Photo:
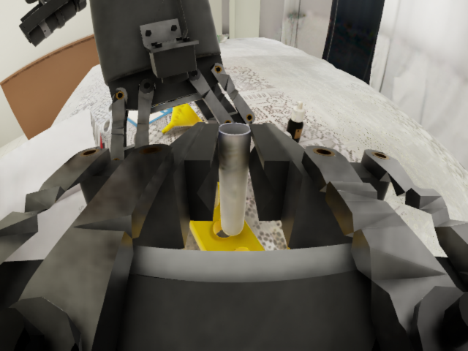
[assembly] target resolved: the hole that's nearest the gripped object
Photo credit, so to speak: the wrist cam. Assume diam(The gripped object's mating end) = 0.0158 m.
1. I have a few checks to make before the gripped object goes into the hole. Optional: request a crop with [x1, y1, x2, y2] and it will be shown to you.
[160, 150, 290, 280]
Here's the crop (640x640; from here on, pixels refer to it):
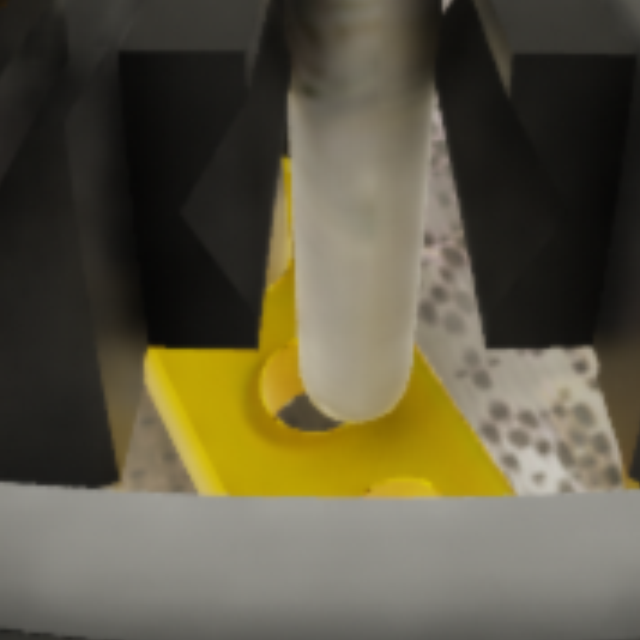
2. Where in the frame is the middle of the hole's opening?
(315, 384)
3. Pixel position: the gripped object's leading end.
(354, 393)
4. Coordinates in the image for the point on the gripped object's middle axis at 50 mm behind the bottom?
(361, 108)
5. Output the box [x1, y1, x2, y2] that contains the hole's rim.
[263, 339, 367, 431]
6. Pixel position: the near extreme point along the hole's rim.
(316, 431)
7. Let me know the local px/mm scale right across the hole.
6.6
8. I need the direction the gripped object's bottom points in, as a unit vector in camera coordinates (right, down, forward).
[-0.02, 0.82, 0.58]
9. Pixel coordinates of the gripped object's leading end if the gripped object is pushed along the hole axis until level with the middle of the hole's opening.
(354, 407)
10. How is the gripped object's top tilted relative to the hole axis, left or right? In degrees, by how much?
right, 1.2°
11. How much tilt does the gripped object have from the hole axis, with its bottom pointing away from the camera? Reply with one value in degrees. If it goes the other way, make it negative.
-12.6
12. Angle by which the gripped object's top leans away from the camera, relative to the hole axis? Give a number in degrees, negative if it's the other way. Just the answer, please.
+12.6
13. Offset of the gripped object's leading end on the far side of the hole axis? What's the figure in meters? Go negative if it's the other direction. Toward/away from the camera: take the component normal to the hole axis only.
-0.0043
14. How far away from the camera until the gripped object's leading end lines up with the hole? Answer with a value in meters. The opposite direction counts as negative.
+0.0043
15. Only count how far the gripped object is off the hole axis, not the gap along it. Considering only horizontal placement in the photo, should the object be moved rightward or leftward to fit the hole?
It should be moved leftward.
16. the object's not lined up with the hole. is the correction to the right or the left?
to the left
